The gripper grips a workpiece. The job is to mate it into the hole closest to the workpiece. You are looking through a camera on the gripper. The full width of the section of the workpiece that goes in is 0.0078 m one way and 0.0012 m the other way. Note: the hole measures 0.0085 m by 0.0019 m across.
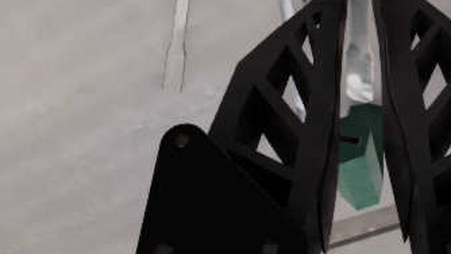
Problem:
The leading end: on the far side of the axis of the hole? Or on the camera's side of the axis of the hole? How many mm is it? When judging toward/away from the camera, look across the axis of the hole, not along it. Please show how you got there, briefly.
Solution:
Leading end at (359, 100), hole at (345, 139)
Gap along the axis ≈ 10.0 mm
Pushed straight in, it lands at (362, 113)
Its miss has a component of 19.3 px away from the camera
Scale that way ≈ 3.11 px/mm
Offset = 19.3 / 3.11 = 6.2 mm
So: 6.2 mm to the far side

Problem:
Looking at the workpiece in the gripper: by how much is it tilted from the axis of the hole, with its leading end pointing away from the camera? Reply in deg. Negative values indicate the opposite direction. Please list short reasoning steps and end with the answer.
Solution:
If it were straight, the workpiece would be seen about 25° from end-on
It's seen about 39° from end-on
Its tail end leans 39 - 25 = 14° away from the camera, so its leading end points towards the camera
So: -14

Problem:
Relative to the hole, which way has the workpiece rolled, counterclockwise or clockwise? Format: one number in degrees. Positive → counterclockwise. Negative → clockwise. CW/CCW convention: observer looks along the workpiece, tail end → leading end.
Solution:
-5

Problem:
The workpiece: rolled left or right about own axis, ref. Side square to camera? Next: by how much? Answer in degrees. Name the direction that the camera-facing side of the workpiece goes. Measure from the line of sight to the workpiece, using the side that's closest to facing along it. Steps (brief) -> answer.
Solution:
Across its leading end, its midline runs from (346, 96) to (372, 103)
Square to the camera, that would run from (345, 99) to (372, 100)
So it's rolled about 18° left
So: 18 degrees left

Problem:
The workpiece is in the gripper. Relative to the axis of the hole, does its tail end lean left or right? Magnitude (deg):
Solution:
10 degrees right

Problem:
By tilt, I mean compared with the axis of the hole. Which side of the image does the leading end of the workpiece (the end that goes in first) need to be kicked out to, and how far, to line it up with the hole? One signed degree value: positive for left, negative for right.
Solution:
-10°

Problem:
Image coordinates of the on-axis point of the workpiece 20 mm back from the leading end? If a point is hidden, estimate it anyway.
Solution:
(359, 53)

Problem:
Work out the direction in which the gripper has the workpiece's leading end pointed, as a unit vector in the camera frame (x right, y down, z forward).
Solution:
[0.03, 0.71, 0.70]
